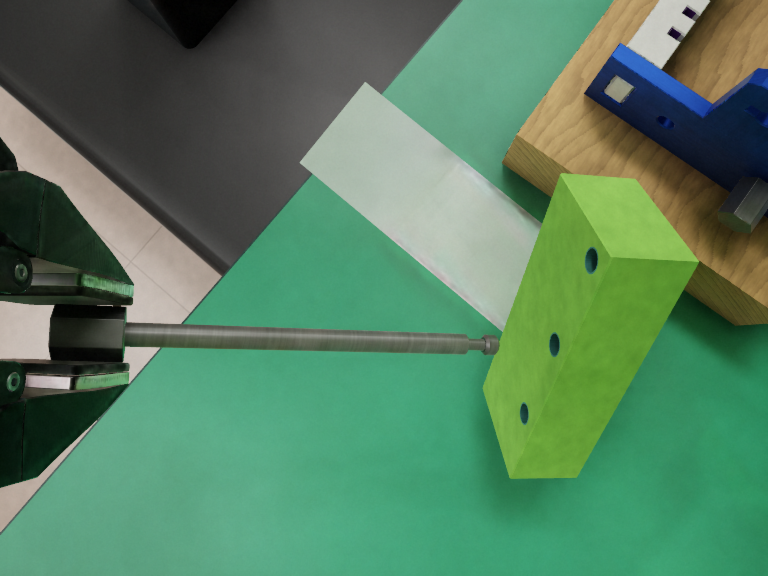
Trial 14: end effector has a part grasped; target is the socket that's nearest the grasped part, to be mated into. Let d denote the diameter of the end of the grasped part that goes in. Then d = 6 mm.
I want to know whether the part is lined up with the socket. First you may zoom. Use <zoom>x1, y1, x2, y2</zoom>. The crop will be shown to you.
<zoom>380, 250, 580, 450</zoom>
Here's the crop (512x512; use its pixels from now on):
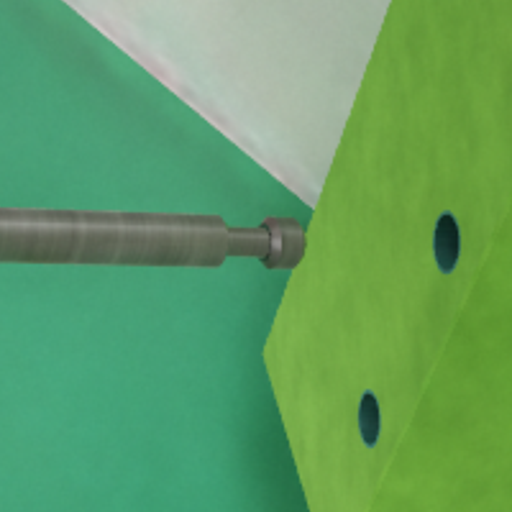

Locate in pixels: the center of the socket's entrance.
(446, 242)

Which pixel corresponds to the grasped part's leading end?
(296, 243)

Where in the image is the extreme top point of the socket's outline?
(446, 214)

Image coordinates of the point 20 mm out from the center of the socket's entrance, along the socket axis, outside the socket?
(284, 238)

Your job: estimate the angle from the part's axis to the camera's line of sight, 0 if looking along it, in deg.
61.7°

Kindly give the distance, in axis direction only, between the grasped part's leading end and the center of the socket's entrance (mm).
19 mm

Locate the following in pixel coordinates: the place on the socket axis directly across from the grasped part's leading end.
(292, 238)

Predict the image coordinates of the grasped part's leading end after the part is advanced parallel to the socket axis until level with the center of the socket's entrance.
(452, 247)

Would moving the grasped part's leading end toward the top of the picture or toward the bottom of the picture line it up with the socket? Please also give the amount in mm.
Up, 1 mm

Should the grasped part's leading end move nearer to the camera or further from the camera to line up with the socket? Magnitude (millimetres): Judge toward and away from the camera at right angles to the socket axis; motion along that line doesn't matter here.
Further, 2 mm

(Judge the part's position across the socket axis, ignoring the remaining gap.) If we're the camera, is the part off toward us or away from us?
toward us

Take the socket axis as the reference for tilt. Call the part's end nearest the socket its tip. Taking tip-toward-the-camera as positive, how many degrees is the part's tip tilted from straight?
-7.8 degrees

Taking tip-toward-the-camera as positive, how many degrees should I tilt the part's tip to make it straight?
7.8 degrees
